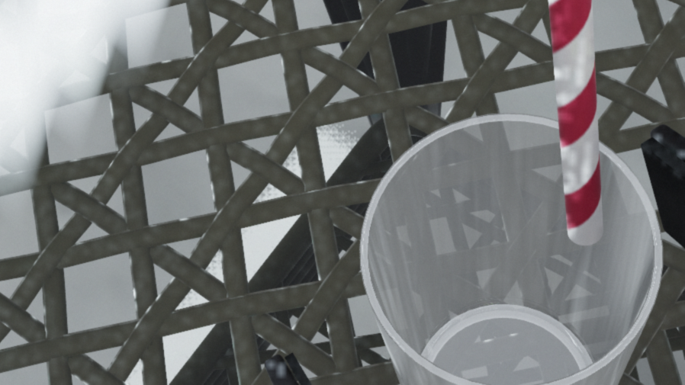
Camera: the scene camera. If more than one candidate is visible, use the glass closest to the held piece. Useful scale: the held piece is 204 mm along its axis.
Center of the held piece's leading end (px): (585, 231)
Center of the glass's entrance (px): (508, 246)
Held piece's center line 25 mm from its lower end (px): (579, 146)
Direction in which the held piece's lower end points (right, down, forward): [0.21, 0.63, 0.75]
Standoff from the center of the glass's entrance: 3.0 mm
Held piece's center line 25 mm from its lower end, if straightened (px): (594, 180)
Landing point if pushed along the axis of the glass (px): (584, 237)
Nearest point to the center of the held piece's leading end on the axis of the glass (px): (508, 241)
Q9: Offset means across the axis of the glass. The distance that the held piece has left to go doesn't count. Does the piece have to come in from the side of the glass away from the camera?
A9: Yes
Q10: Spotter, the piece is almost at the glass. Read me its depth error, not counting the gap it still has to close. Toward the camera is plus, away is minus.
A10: -3.6 mm
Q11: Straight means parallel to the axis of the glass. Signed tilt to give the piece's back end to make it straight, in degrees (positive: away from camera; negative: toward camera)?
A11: -15°
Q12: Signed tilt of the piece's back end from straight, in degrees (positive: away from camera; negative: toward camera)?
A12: +15°
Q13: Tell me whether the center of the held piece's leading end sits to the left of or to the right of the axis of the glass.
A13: Right
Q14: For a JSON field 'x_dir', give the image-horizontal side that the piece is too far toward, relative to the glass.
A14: right
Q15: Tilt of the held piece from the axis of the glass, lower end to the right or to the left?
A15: Right
